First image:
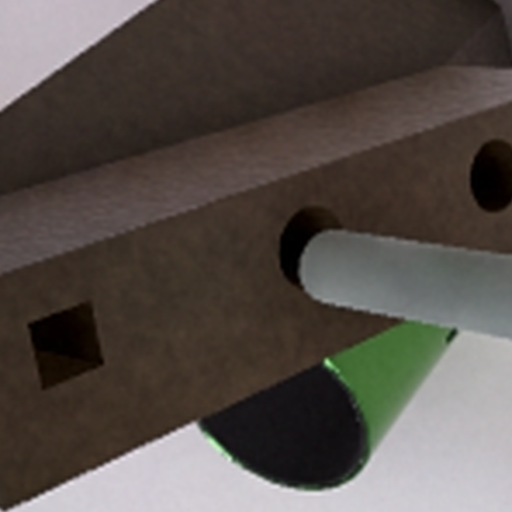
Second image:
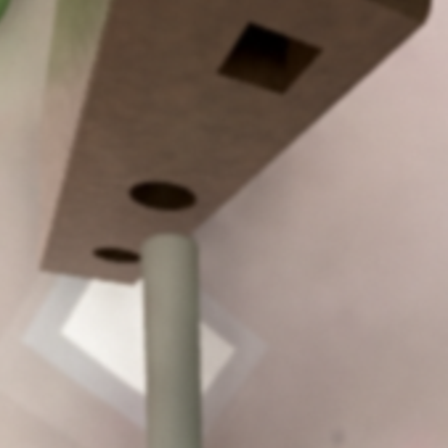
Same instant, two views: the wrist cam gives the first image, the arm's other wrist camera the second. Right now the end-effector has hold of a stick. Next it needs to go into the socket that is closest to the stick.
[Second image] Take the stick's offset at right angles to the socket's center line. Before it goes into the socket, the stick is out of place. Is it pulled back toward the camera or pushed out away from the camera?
Pulled back

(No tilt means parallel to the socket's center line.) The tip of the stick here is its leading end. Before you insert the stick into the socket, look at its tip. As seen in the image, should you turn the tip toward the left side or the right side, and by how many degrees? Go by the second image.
The right side, 5 degrees

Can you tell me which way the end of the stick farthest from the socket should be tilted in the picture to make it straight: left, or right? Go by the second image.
Left

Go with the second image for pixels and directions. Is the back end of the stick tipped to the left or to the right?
right

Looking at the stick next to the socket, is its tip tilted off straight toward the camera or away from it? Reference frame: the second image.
Its tip is tilted off away from the camera.

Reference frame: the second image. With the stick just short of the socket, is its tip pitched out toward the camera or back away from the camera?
Back away from the camera

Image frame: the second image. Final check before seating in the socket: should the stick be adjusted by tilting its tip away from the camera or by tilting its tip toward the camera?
It should be adjusted by tilting its tip 7° toward the camera.

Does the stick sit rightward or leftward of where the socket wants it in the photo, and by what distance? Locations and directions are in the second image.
Rightward, 1 mm
